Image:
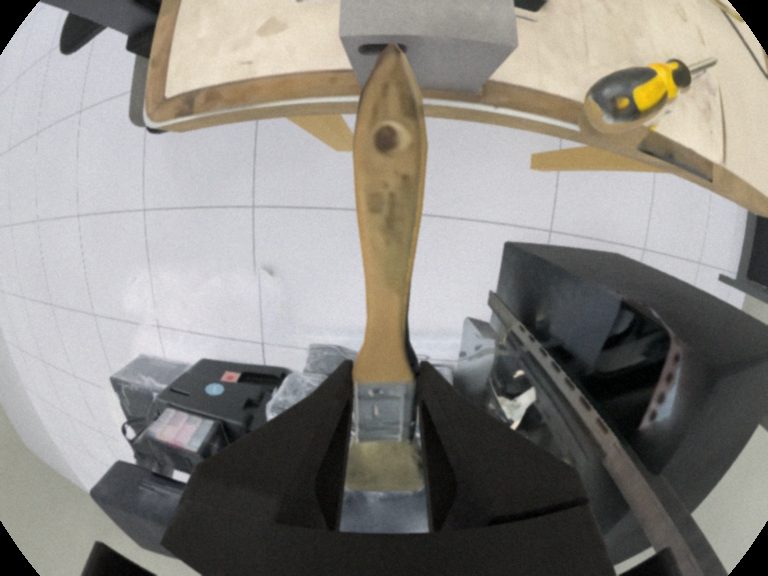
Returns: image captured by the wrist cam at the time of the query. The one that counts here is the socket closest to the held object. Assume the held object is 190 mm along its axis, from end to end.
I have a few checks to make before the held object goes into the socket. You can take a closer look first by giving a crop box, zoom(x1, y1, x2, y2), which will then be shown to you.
zoom(300, 0, 510, 210)
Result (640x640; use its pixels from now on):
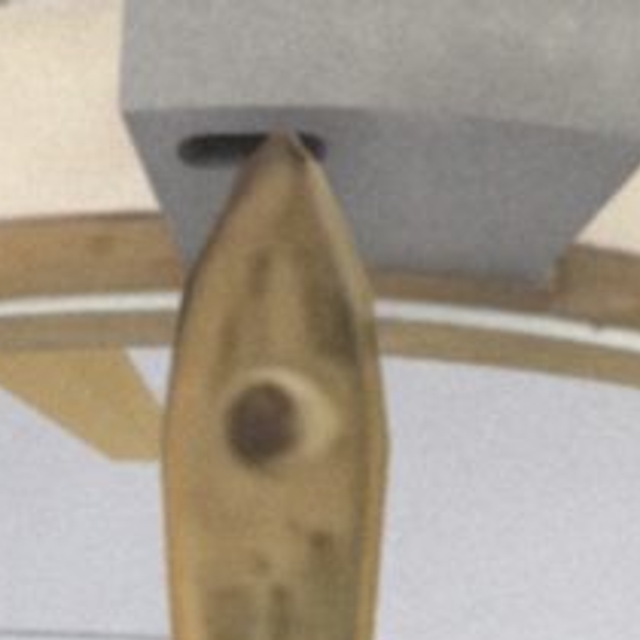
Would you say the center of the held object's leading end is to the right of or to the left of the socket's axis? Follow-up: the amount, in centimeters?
0.3 cm right
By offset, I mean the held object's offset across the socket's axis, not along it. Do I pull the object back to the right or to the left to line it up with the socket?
left
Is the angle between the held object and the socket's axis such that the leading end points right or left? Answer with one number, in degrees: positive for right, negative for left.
0
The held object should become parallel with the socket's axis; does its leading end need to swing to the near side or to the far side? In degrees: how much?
1° to the near side
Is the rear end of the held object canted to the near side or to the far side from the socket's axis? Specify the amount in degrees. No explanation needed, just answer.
1° to the near side
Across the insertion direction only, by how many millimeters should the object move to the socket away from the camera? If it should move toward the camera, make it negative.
+8 mm
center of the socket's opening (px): [251, 151]
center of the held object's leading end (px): [280, 138]
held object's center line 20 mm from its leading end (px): [278, 307]
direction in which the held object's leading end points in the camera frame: [0.01, -0.95, -0.31]
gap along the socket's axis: 0.2 cm
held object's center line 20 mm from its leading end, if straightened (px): [279, 308]
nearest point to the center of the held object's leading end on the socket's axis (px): [251, 167]
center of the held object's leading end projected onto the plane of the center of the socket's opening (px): [280, 122]
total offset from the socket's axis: 0.9 cm
